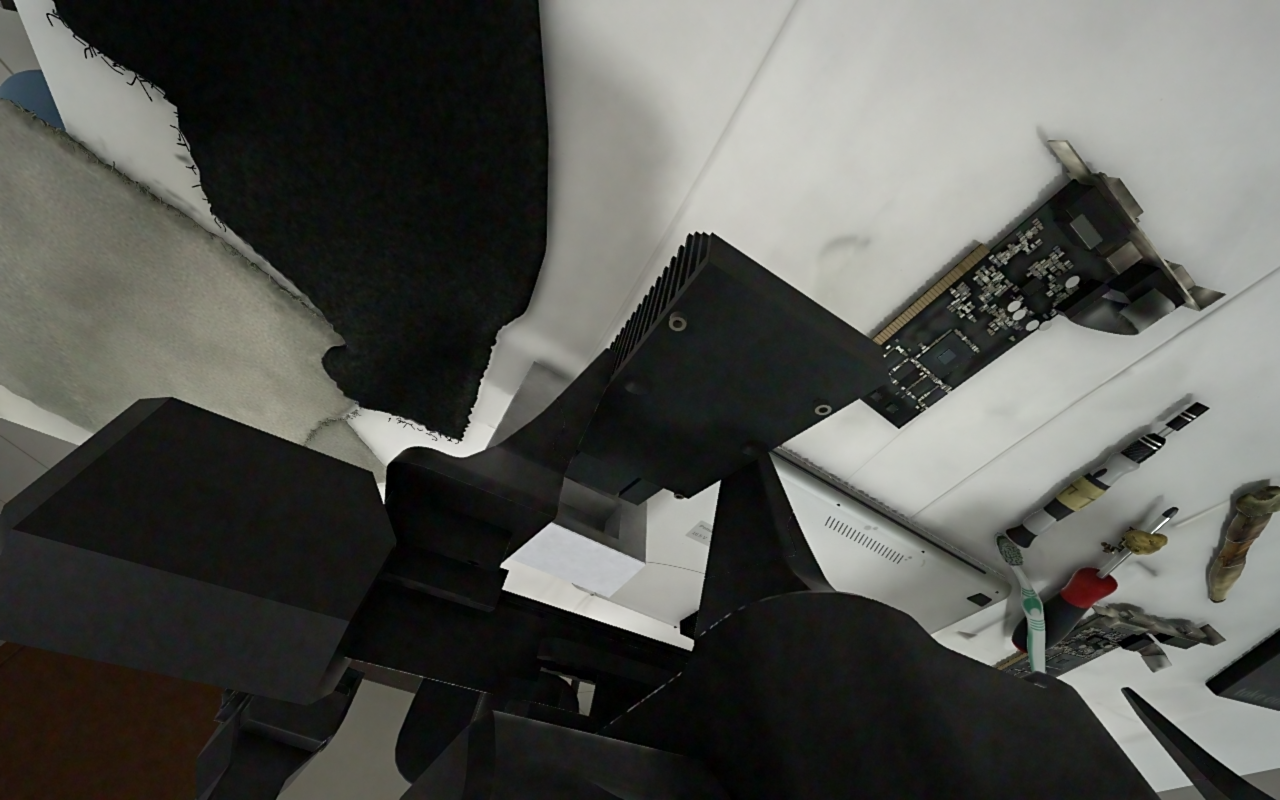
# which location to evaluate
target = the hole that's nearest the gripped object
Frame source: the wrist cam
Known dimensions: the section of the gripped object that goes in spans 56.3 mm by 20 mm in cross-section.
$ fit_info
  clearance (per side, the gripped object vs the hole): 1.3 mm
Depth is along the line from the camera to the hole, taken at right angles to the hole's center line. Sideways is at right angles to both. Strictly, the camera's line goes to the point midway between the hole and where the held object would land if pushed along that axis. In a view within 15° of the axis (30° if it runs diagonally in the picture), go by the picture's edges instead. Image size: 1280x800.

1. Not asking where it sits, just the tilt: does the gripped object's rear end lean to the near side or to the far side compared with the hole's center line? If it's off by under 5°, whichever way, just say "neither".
near side
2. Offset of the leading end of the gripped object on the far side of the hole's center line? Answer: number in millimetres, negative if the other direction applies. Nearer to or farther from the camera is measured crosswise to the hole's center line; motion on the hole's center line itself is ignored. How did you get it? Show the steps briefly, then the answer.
Leading end at (594, 467), hole at (569, 497)
Gap along the axis ≈ 10.9 mm
Pushed straight in, it lands at (583, 480)
Its miss has a component of 22.4 px to the far side
Scale that way ≈ 1.41 px/mm
Offset = 22.4 / 1.41 = 15.9 mm
=> +15.9
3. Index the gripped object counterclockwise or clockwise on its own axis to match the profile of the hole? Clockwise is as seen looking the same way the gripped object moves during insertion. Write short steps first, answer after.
Across its leading end, its midline runs from (543, 445) to (641, 488)
Matched to the hole, that would run from (543, 444) to (640, 489)
So it's rolled about 2° counterclockwise
=> clockwise
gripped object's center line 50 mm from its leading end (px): (641, 422)
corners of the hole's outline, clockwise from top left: (520, 456), (622, 504), (618, 539), (506, 490)
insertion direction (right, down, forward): [-0.55, 0.69, 0.48]
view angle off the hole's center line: 45°
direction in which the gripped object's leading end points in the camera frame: [-0.48, 0.51, 0.71]
